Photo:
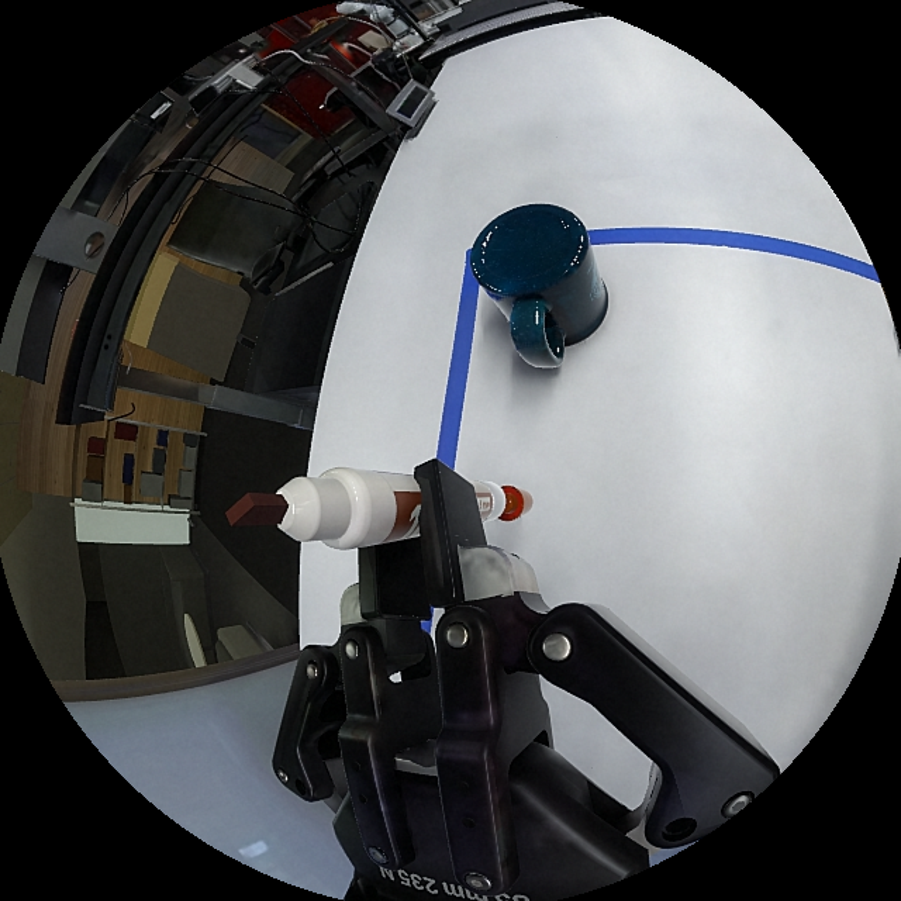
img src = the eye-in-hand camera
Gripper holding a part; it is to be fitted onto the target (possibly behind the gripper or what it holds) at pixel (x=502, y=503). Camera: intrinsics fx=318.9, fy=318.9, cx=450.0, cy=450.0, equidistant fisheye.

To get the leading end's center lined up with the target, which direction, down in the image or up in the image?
Down
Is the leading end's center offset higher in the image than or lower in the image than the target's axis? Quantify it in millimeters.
Higher, 1.8 mm
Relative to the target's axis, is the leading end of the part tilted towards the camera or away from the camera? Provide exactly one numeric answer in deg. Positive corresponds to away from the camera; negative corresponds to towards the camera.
+6
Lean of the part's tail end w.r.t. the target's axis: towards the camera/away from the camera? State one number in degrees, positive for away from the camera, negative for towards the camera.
-6
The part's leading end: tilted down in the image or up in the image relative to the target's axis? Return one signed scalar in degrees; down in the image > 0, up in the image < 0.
0
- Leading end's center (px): [486, 501]
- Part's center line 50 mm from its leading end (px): [432, 504]
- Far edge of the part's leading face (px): [468, 502]
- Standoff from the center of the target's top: 18.5 mm
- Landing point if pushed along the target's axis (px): [502, 500]
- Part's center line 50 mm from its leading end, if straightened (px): [418, 504]
